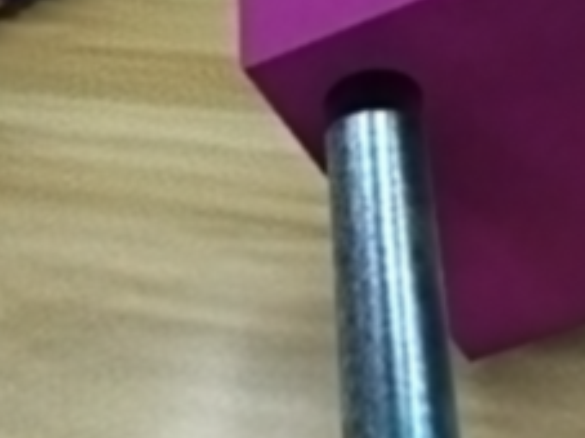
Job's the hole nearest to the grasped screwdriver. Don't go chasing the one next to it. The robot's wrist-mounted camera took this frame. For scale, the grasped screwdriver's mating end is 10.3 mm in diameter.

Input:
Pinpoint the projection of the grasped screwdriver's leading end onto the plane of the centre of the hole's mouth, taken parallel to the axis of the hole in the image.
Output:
(369, 91)
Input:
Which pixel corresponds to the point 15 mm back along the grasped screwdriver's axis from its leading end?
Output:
(387, 274)
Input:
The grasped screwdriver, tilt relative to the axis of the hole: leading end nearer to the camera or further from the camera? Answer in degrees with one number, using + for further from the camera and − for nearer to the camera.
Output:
-15
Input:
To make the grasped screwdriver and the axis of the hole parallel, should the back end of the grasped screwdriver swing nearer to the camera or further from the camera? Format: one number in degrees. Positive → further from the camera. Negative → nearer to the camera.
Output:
-15
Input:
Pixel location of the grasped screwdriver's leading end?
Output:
(375, 128)
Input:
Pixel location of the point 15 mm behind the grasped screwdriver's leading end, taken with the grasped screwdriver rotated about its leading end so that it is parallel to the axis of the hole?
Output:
(394, 254)
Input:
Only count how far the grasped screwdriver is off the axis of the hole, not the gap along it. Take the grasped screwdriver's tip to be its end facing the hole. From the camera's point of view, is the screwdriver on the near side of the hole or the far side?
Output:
The near side.
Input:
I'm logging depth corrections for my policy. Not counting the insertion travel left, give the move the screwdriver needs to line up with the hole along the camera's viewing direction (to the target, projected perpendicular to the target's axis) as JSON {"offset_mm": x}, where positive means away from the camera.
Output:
{"offset_mm": 2}
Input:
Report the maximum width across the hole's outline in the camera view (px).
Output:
102 px
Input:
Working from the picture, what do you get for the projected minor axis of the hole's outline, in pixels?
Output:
69 px
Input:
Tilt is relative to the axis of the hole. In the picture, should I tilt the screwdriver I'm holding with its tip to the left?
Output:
Yes
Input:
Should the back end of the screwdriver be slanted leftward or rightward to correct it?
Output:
It should be slanted rightward.
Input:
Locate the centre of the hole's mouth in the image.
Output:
(373, 104)
